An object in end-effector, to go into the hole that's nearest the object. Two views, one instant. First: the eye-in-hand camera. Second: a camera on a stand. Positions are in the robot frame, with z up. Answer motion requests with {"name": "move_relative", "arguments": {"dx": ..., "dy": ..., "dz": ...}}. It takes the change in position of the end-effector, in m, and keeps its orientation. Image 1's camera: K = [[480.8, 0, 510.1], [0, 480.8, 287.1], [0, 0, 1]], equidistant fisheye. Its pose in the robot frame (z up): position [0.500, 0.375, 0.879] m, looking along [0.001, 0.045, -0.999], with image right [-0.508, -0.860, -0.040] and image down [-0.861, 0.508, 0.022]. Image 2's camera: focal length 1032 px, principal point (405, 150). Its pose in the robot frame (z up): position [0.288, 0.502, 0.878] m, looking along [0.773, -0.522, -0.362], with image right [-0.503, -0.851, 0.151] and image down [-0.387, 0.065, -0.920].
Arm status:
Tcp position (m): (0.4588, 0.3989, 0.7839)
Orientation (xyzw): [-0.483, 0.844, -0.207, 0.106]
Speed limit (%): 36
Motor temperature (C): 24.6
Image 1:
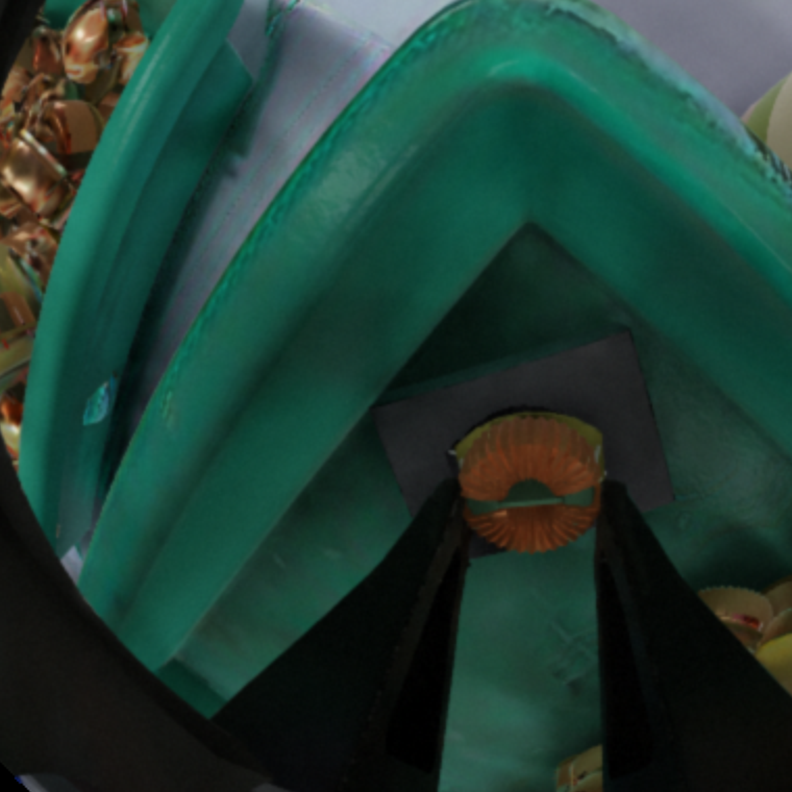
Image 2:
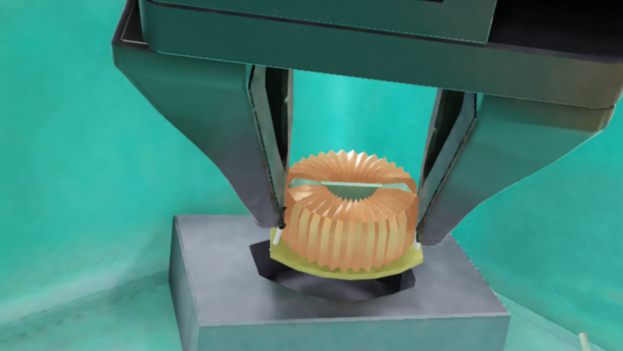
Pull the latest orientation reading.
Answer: [-0.483, 0.844, -0.207, 0.106]
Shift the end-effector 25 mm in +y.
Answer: {"name": "move_relative", "arguments": {"dx": 0.0000, "dy": 0.0250, "dz": 0.0000}}
